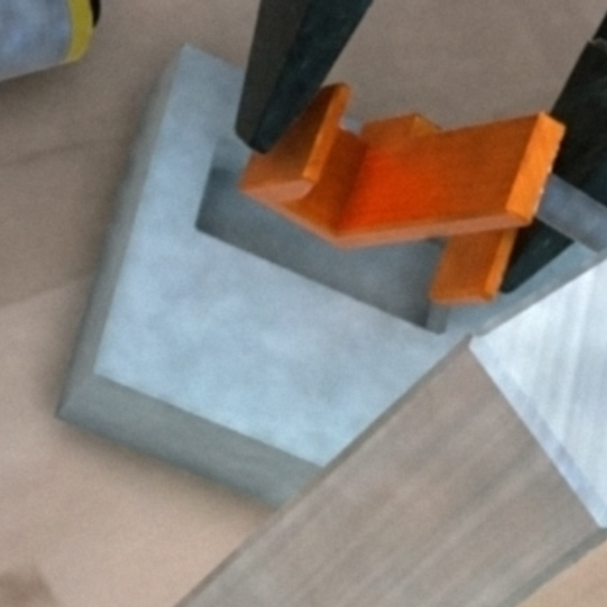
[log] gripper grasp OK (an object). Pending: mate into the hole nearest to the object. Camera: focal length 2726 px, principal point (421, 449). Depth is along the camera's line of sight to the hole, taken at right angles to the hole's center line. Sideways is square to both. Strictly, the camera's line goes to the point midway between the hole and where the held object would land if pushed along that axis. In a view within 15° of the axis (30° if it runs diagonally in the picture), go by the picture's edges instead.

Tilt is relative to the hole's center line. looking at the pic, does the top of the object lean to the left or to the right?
right

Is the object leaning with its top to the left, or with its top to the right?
Top to the right

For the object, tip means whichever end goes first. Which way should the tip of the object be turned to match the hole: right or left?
Right

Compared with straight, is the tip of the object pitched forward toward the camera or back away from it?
The tip is pitched back away from the camera.

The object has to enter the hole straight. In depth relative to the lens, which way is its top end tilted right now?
Toward the lens

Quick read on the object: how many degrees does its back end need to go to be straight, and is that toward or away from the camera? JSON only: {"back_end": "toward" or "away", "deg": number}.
{"back_end": "away", "deg": 12}
